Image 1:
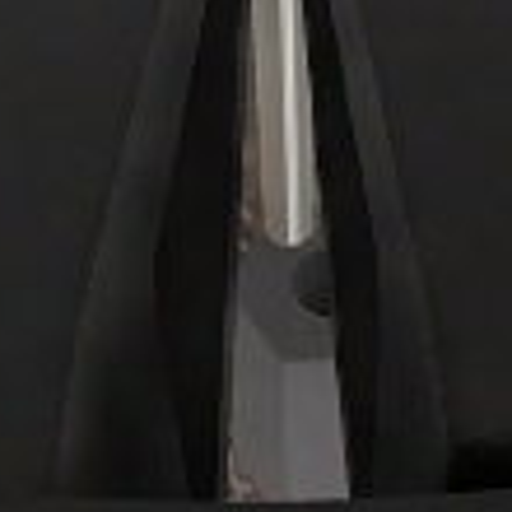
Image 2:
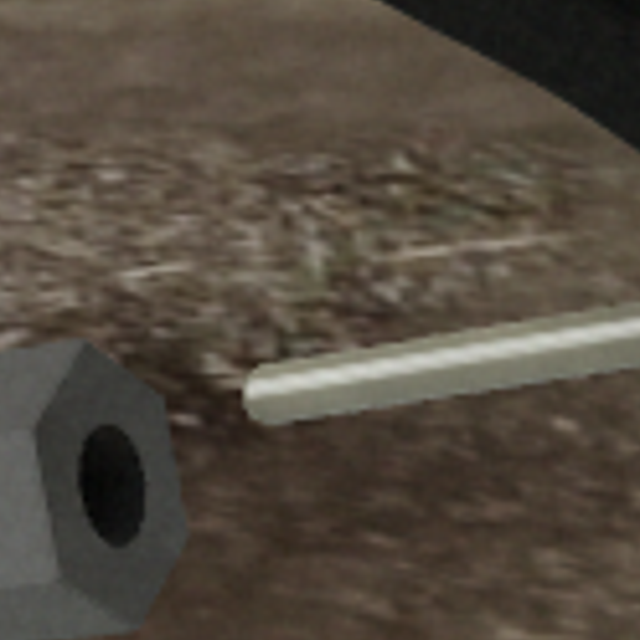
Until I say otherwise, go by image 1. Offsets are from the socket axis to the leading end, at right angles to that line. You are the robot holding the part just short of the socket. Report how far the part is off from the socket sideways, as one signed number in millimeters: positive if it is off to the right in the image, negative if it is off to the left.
-5.0 mm
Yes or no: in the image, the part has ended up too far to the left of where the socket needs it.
Yes
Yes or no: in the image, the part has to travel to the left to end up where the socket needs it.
No
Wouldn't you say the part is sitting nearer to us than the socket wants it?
Yes
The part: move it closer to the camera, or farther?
Farther
